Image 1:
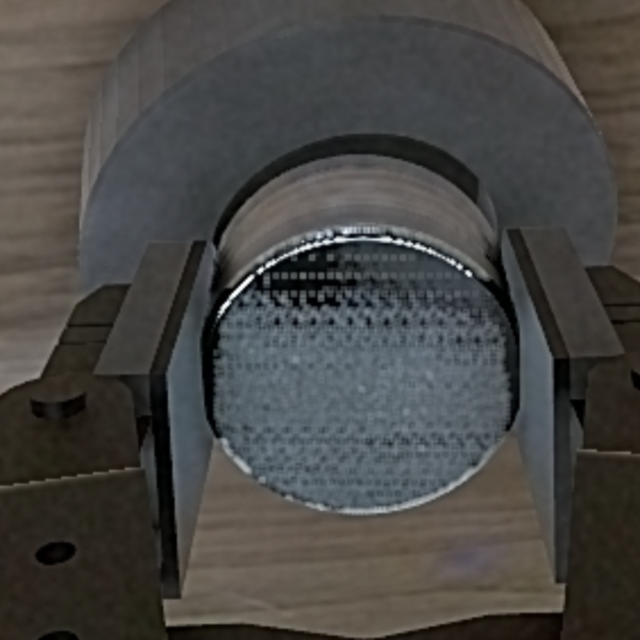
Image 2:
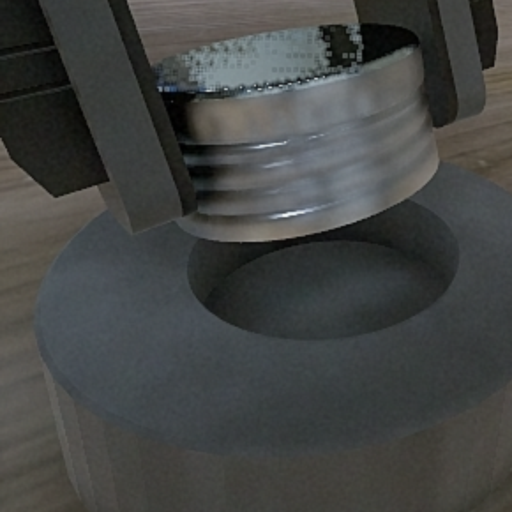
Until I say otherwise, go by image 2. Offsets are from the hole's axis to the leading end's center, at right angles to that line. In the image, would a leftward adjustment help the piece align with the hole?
No
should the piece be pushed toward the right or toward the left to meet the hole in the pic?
toward the right
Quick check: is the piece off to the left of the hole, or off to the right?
It's off to the left.
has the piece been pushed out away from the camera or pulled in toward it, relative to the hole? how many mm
pushed out away from the camera, 2.6 mm
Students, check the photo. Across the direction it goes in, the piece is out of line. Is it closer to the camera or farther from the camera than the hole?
Farther
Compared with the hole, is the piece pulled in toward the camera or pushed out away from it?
Pushed out
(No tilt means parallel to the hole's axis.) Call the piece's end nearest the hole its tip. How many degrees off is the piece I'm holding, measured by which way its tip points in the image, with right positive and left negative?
11.7°
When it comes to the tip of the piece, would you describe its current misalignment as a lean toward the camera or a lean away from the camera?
Toward
